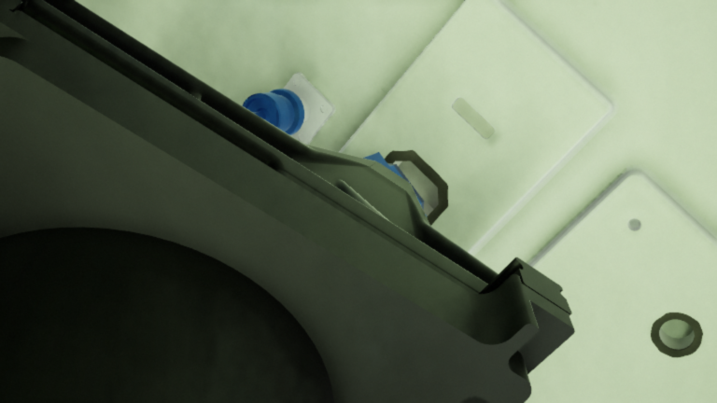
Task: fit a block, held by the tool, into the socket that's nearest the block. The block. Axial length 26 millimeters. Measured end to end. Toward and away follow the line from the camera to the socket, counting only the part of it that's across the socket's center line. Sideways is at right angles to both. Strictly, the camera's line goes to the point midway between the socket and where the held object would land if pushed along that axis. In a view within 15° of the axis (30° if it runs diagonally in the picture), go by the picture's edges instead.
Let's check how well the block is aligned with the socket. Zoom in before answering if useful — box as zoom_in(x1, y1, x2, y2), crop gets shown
zoom_in(330, 120, 470, 260)
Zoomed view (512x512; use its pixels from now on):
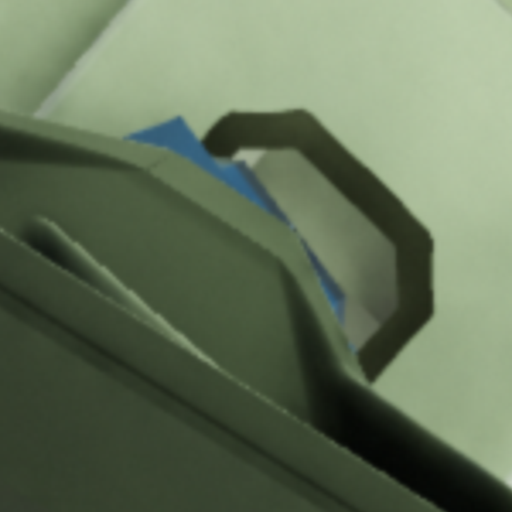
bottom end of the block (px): (256, 259)
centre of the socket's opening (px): (306, 240)
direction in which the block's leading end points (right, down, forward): [0.39, -0.18, 0.90]
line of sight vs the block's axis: 22.5°
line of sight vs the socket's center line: 21.3°
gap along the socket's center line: 15.9 mm
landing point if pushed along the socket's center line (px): (323, 225)

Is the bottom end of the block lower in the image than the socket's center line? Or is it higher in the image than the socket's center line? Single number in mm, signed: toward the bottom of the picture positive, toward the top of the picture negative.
-0.4

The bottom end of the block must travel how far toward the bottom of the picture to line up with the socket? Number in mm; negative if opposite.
0.4

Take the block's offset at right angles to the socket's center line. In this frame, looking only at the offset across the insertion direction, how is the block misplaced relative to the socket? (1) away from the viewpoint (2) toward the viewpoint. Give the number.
2

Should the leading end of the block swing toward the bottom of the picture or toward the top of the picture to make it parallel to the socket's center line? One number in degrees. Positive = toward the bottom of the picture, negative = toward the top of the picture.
-0.4

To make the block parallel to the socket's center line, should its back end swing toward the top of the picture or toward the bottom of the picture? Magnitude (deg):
0.4° down

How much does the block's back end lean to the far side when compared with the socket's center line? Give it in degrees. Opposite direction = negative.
0.2
